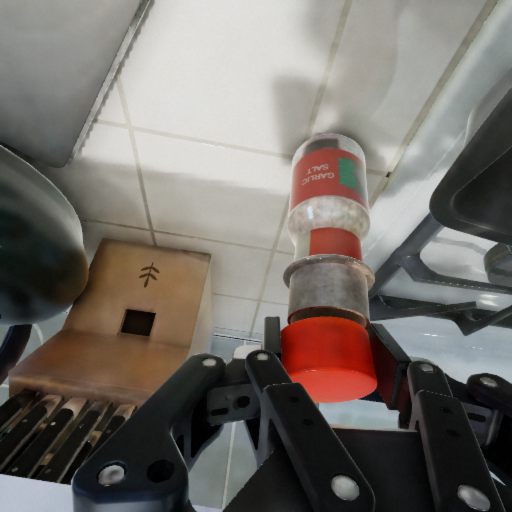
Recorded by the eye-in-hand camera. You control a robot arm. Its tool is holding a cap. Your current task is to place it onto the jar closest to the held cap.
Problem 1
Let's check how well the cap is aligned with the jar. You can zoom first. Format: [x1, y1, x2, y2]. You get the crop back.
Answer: [250, 250, 400, 400]
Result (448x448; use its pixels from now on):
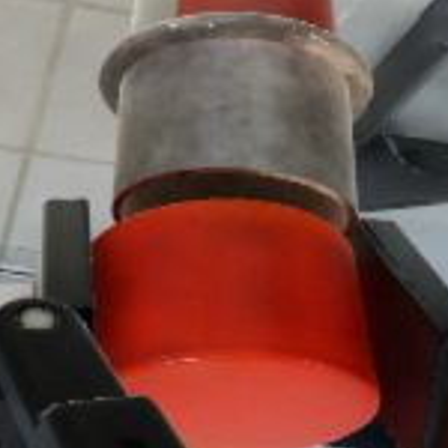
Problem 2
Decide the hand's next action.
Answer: Tilt the cap's tail end 5° to the left and 6° further from the camera, pivoting on its leading end. Shift the cap 2.5 mm to the right and 7.7 mm nearer to the camera. Then guide it straight on.
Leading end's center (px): (215, 264)
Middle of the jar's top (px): (231, 219)
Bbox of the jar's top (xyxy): [111, 168, 357, 262]
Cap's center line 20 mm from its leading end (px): (226, 389)
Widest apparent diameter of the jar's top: 247 px
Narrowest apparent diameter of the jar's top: 94 px
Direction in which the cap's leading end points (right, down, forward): [0.04, -0.77, 0.64]
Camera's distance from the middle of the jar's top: 16.5 cm
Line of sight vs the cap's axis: 64°
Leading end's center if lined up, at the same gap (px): (231, 248)
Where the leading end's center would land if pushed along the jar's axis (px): (215, 237)
